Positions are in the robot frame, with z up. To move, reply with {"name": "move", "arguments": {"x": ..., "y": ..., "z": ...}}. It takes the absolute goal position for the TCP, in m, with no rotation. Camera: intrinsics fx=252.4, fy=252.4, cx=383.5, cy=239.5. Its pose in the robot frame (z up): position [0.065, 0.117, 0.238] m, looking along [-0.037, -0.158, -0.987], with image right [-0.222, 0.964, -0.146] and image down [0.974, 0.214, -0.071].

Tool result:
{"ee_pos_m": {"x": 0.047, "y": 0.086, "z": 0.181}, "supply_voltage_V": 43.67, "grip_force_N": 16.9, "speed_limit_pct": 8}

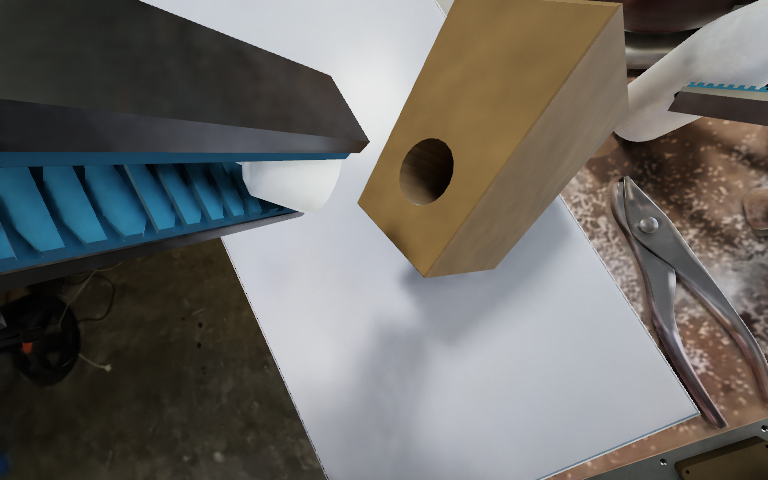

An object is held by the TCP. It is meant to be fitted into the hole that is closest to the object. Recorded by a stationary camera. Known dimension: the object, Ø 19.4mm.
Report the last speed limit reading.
8%
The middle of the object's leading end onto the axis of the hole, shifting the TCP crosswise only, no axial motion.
{"name": "move", "arguments": {"x": 0.039, "y": 0.090, "z": 0.185}}
